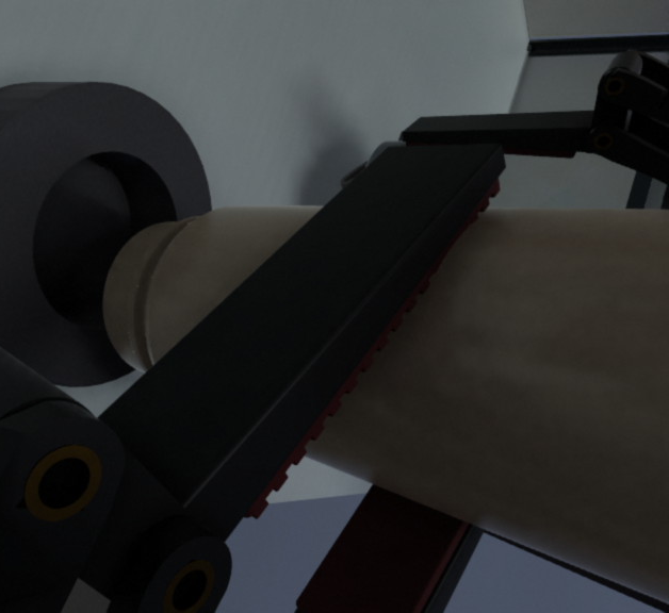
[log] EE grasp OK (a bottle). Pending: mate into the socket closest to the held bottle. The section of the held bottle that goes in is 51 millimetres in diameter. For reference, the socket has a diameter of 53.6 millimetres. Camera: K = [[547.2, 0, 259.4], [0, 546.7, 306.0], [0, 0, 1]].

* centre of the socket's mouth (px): [114, 243]
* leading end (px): [170, 299]
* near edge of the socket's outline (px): [36, 218]
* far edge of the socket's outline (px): [173, 262]
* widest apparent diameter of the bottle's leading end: 154 px
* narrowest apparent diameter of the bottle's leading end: 123 px
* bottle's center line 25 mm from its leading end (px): [226, 310]
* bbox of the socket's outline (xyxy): [33, 151, 177, 329]
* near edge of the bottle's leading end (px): [104, 284]
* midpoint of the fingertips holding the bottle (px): [476, 285]
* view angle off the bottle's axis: 38.3 degrees
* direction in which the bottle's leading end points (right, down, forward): [-0.73, -0.13, 0.68]
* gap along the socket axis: 15.7 mm
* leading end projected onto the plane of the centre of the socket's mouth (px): [135, 288]
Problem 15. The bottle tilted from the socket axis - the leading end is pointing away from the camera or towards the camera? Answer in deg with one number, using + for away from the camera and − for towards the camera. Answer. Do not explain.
8.9
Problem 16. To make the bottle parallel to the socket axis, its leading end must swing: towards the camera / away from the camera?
towards
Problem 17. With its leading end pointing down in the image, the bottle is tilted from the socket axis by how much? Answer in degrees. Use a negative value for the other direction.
4.0
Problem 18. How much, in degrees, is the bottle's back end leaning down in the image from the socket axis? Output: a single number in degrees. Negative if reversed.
-4.0
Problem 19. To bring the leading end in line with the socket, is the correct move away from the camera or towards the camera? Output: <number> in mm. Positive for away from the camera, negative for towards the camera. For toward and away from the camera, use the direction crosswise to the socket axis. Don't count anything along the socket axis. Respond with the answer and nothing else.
-13.2
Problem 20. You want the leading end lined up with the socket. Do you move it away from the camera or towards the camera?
towards
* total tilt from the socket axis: 9.7 degrees
